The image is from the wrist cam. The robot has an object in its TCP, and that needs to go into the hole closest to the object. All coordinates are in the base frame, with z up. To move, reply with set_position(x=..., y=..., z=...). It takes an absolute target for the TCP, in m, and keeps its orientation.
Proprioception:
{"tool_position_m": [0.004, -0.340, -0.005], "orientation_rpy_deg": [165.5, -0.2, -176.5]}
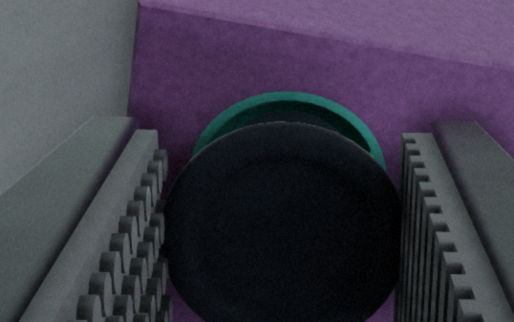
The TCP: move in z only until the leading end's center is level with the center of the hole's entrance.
set_position(x=0.004, y=-0.340, z=-0.007)

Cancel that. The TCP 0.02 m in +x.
set_position(x=0.024, y=-0.340, z=-0.005)

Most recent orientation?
[165.5, -0.2, -176.5]
